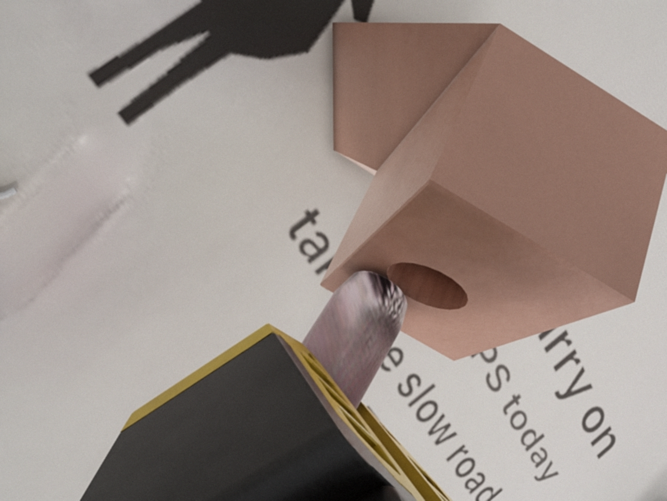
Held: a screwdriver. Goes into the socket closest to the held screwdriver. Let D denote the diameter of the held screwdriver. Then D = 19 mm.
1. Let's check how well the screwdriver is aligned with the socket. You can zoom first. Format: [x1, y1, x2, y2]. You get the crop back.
[260, 200, 540, 480]
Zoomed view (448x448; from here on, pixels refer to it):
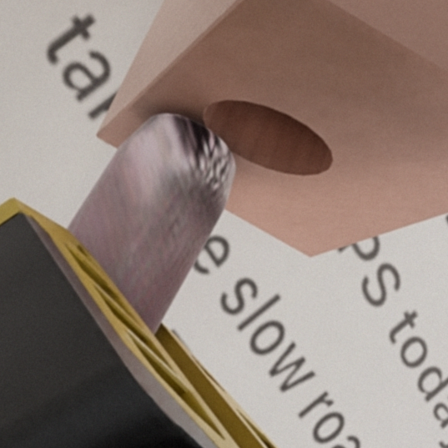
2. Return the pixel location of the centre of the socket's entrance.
[266, 139]
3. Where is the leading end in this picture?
[195, 139]
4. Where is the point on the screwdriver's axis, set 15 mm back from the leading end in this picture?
[150, 213]
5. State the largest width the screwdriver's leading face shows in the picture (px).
96
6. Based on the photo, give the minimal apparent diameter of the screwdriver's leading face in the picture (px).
45
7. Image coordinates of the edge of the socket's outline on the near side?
[281, 111]
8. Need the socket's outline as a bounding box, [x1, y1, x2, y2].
[202, 100, 332, 175]
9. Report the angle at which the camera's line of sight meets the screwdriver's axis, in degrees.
62.3
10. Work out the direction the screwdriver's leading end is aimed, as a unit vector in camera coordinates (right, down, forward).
[0.49, -0.73, 0.47]
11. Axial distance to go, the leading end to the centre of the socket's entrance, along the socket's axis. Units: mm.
0 mm
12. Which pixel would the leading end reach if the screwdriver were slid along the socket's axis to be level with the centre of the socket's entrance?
[195, 138]
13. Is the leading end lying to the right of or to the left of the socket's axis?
Left
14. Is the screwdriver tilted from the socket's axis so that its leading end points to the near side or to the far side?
Far side
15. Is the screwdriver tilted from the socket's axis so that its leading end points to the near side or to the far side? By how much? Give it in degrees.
4.6° to the far side
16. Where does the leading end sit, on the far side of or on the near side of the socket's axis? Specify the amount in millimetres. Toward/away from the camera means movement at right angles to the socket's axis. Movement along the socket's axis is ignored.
11 mm to the far side
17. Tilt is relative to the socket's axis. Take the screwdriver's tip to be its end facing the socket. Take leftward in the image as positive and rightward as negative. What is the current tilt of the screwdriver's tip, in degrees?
-5.8°
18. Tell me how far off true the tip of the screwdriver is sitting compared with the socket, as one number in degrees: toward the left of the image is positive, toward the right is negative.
-5.8°
